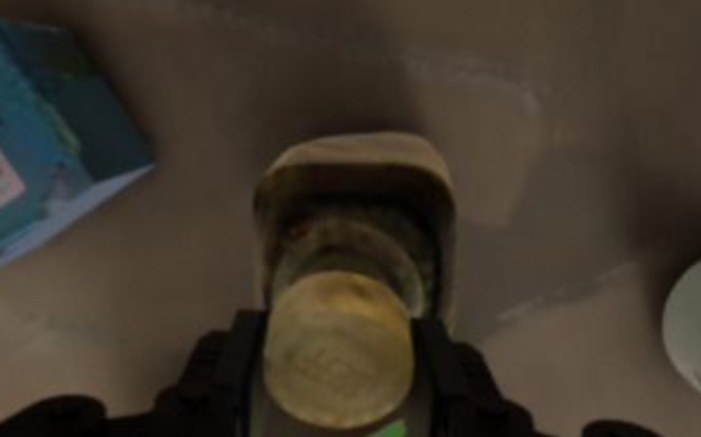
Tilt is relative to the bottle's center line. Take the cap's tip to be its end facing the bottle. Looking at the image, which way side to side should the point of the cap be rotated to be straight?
Right

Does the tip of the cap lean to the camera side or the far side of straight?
It leans to the camera side, by 13.9°.

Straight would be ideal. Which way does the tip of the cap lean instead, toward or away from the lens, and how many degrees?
Toward the lens, 13.9°

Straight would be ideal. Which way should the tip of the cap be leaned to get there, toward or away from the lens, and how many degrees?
Away from the lens, 13.9°
